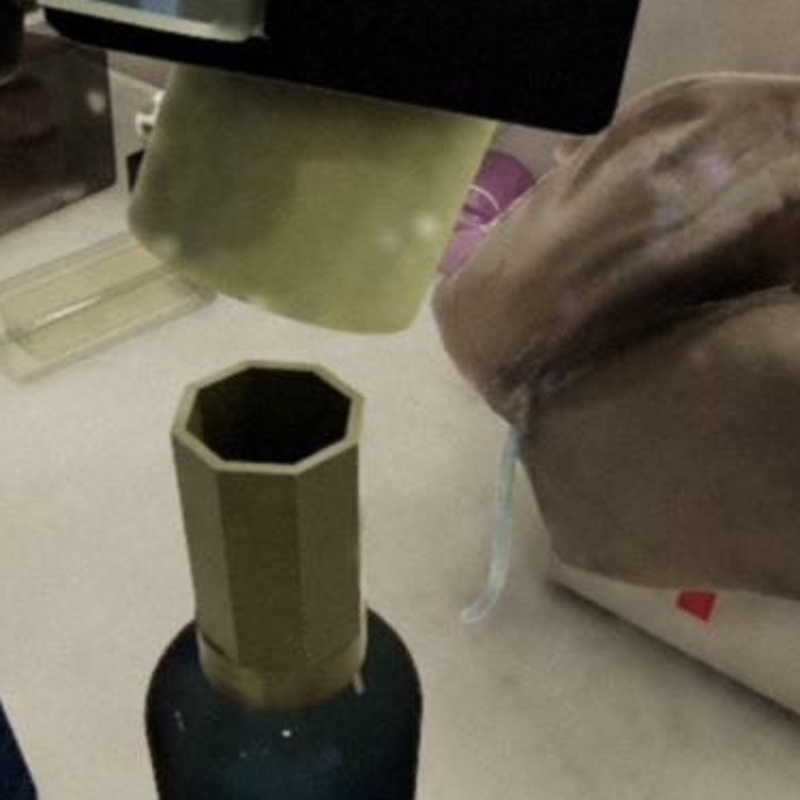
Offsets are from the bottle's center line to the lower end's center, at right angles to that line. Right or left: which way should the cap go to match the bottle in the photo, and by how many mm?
Left, 1 mm
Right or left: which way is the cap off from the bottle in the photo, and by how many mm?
Right, 1 mm
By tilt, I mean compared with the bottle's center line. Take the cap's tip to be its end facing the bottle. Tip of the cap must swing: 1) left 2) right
2
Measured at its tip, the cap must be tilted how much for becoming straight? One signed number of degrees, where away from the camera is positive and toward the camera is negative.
+16°
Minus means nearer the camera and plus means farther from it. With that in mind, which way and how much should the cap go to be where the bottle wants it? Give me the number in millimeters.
+12 mm
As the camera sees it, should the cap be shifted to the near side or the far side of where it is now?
the far side
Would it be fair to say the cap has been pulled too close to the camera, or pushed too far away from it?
pulled
